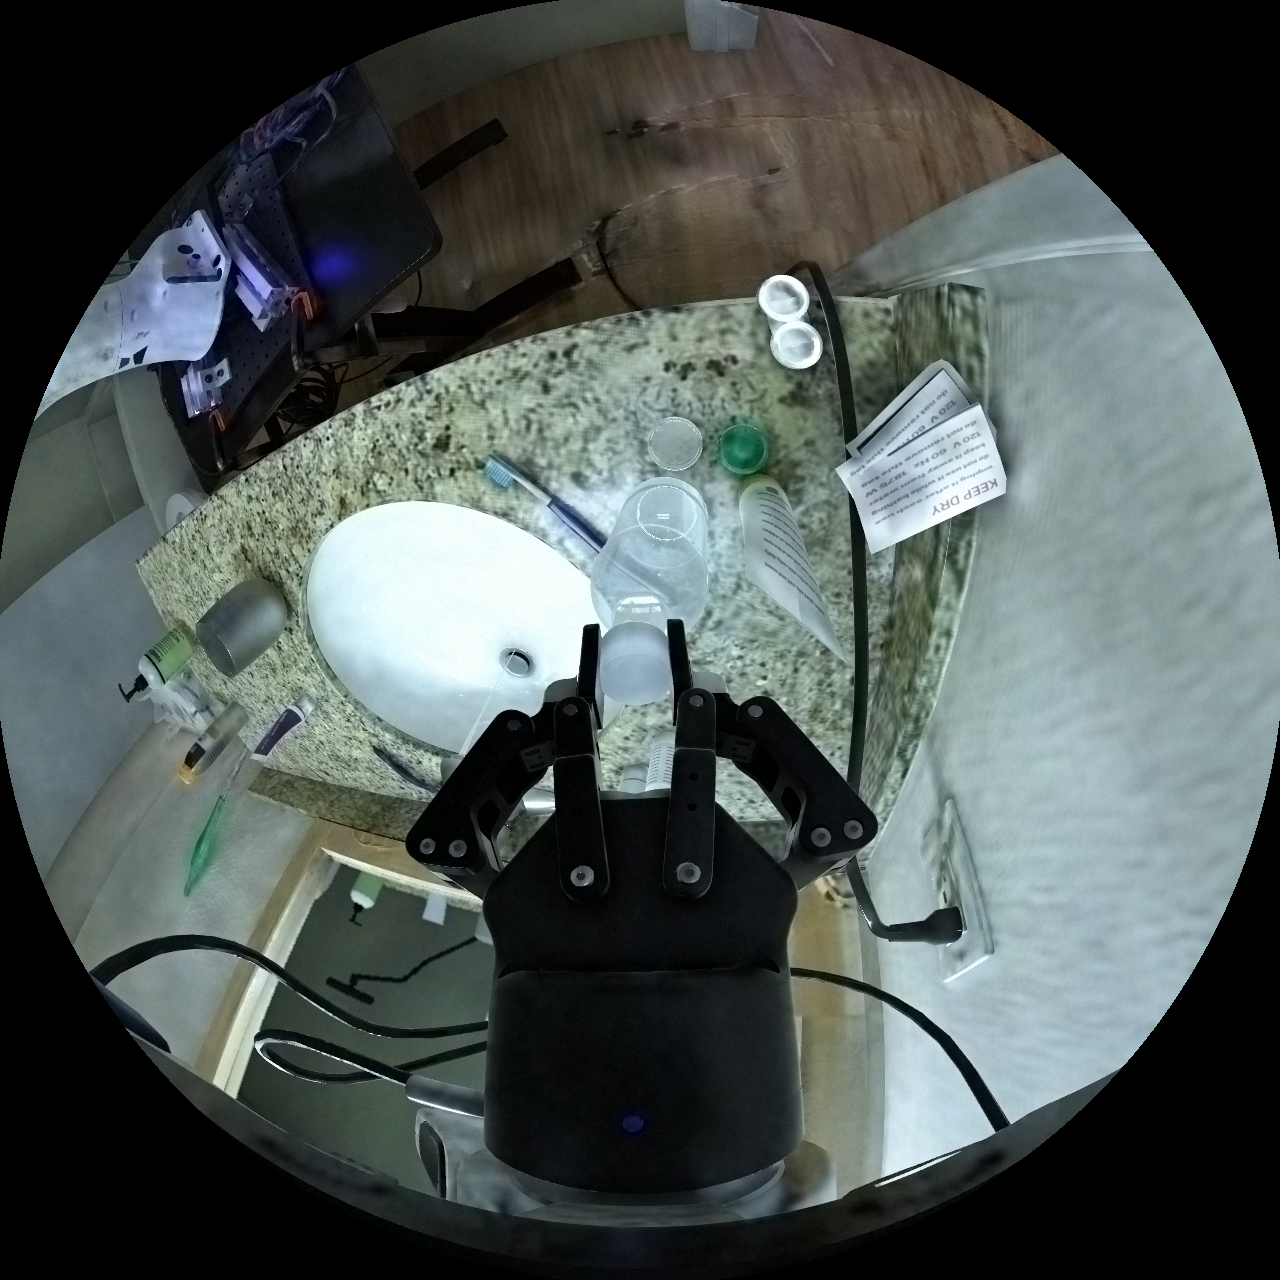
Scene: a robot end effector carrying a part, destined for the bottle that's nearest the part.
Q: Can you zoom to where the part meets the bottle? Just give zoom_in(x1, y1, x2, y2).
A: zoom_in(540, 590, 670, 720)
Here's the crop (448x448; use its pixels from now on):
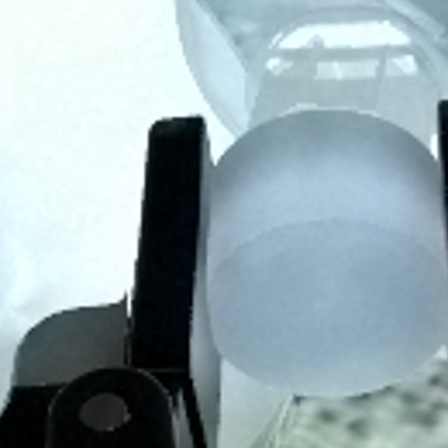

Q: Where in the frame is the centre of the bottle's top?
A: [332, 184]

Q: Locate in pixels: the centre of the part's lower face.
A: [326, 205]

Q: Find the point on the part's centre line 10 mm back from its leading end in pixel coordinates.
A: [328, 263]

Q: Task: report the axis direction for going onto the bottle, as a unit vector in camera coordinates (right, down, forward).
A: [0.14, -0.58, 0.80]

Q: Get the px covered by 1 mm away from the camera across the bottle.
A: 6.6

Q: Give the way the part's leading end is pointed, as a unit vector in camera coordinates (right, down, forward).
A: [-0.03, -0.64, 0.77]

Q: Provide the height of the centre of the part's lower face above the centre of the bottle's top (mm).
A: 4.3

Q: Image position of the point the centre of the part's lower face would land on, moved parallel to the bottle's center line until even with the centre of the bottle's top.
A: [331, 183]

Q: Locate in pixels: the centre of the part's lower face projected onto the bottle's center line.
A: [326, 205]

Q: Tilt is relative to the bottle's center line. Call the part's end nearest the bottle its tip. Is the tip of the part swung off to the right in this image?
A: No.

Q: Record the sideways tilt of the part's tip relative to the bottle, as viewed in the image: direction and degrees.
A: Left, 10.1°
